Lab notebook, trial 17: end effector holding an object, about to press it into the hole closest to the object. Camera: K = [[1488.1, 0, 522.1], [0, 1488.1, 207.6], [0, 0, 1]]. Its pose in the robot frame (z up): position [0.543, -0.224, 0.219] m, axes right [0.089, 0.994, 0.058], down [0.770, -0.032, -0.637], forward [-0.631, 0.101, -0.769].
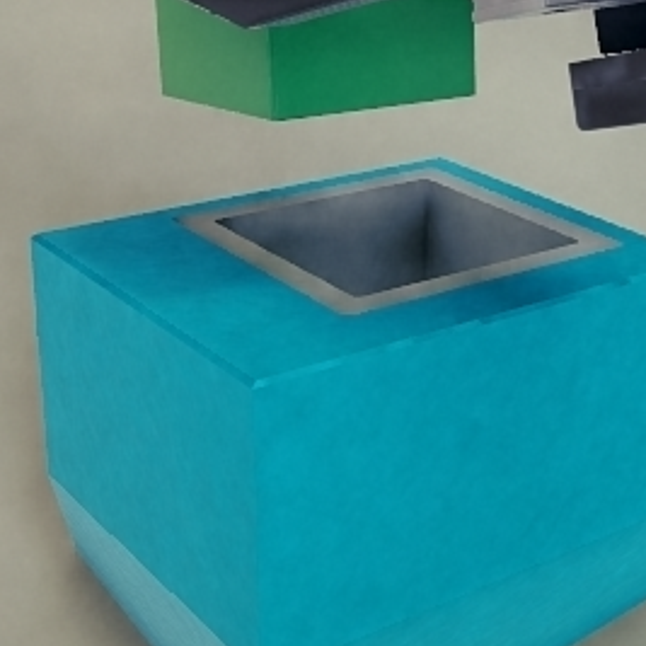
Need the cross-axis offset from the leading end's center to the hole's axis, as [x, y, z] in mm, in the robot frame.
[1.8, 10.7, 0.8]
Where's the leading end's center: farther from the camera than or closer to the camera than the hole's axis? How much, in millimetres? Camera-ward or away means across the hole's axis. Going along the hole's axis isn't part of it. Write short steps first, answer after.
Leading end at [317, 95], hole at [395, 231]
Gap along the axis ≈ 19.1 mm
Pushed straight in, it lands at [319, 227]
Its miss has a component of 4.4 px farther from the camera
Scale that way ≈ 2.25 px/mm
Offset = 4.4 / 2.25 = 2.0 mm
Answer: Farther, 2.0 mm
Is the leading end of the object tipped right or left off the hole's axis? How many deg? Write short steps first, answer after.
Leading end at [317, 95]
10 mm back along its center line: [314, 23]
If it were straight, that would be at [316, 24]
The difference has a component of 2.3 px left
At about 7.41 px/mm, that's 2.3 / 7.41 = 0.3 mm
Its tail end leans asin(0.3 / 10) = 2° that way, so its leading end points right
Answer: Right, 2°
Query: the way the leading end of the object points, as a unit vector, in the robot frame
[0.61, 0.00, -0.79]
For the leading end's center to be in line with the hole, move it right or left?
Right
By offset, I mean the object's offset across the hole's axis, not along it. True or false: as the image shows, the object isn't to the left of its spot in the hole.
False
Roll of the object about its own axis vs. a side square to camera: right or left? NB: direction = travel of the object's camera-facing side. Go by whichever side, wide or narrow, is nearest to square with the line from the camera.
Right
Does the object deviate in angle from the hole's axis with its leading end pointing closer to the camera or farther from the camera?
Closer
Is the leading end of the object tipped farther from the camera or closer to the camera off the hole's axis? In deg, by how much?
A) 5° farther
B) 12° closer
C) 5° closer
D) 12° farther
C
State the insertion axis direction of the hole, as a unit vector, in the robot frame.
[0.54, -0.03, -0.84]
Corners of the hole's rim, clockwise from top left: [211, 220], [425, 178], [582, 241], [355, 298]
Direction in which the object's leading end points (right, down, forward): [0.01, 0.98, 0.22]
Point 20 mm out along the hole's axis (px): [395, 93]
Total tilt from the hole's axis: 6°
